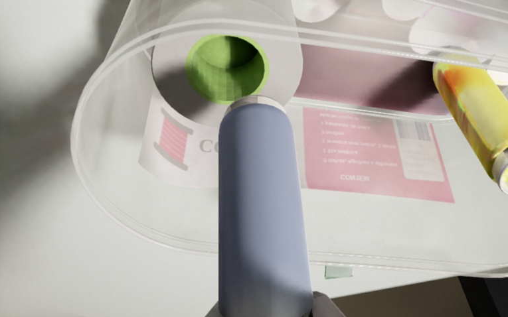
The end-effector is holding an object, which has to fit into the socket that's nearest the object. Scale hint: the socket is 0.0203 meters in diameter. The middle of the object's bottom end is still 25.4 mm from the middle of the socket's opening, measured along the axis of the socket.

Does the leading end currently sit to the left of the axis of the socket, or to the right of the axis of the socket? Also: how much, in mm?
Right, 6.4 mm
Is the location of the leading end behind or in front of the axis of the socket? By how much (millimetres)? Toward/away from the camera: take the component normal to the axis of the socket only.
In front, 2.7 mm
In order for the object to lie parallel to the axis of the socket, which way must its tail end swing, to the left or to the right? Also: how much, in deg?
Left, 1°
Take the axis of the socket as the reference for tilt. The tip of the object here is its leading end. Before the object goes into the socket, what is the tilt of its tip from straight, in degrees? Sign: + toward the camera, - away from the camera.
+8°
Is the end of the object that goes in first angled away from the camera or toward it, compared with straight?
toward
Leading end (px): (255, 117)
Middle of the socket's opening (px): (227, 69)
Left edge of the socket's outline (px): (189, 71)
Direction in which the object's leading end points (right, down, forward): [-0.06, -0.76, 0.65]
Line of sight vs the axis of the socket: 32°
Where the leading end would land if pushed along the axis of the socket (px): (251, 60)
